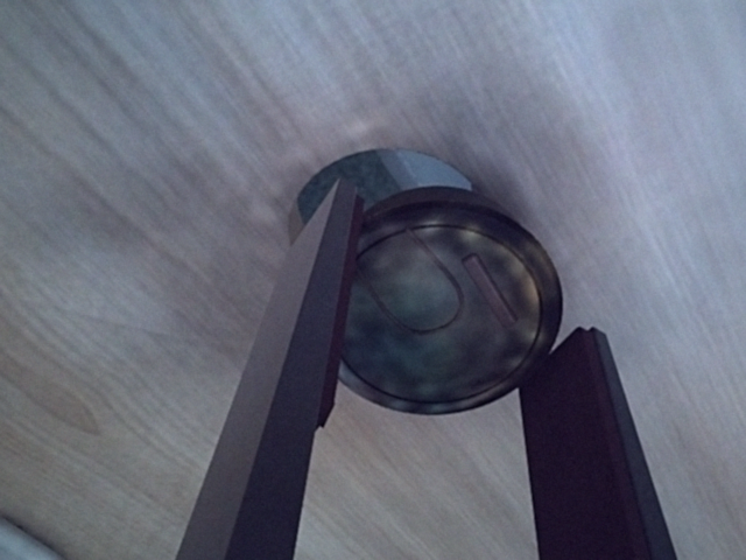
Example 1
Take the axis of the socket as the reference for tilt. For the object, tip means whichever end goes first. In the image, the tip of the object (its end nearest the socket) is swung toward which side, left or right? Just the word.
left
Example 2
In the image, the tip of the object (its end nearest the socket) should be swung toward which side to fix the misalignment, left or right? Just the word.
right
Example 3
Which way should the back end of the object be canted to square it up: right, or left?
It should be canted left.
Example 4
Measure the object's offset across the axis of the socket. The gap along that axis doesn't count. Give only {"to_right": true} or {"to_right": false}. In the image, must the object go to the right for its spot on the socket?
{"to_right": false}
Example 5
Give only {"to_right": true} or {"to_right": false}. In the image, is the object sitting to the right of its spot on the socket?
{"to_right": true}
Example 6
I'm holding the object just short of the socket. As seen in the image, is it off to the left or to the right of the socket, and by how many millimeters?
To the right, 9.7 mm
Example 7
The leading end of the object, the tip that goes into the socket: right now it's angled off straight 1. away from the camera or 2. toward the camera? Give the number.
1
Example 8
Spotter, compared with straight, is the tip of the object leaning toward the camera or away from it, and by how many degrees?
Away from the camera, 8.3°
